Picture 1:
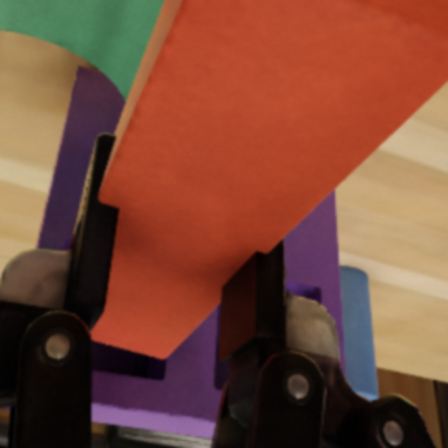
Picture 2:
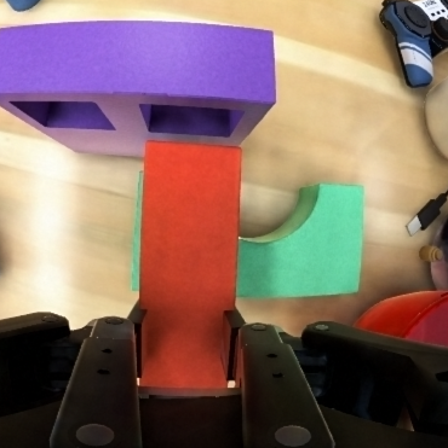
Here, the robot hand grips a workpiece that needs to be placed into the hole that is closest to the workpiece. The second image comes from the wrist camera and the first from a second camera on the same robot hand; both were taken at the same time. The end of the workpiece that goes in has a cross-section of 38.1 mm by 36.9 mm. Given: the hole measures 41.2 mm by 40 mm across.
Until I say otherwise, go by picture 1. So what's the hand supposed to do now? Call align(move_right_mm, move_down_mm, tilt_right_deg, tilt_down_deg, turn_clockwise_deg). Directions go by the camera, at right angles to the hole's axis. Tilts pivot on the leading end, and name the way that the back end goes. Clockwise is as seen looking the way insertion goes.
align(-0.2, 3.1, 1, 1, -6)
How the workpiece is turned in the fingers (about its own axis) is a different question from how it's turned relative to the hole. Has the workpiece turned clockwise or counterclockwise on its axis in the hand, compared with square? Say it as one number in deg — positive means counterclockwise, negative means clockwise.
-6
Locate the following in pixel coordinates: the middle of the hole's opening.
[113, 306]
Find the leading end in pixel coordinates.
[122, 286]
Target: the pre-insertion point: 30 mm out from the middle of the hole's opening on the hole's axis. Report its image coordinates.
[134, 277]
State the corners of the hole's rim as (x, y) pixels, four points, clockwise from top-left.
[65, 237], [177, 259], [165, 381], [40, 362]
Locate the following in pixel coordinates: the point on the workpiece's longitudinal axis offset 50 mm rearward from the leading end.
[163, 221]
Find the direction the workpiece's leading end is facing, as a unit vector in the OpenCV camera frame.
[-0.29, 0.55, 0.79]
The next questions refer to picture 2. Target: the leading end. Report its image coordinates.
[188, 151]
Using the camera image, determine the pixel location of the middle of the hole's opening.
[190, 122]
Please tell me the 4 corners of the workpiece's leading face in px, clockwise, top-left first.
[144, 138], [242, 146], [220, 160], [146, 155]
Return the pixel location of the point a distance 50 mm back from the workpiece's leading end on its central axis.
[182, 267]
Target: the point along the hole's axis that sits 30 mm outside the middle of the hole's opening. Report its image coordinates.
[185, 192]
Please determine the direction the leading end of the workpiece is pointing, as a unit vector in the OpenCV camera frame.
[0.05, -0.99, 0.14]
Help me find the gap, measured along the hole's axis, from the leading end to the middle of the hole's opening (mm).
11.8 mm
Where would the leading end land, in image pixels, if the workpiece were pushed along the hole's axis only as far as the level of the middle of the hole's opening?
[190, 124]
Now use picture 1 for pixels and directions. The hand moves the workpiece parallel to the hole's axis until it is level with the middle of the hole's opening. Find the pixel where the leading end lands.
[115, 297]
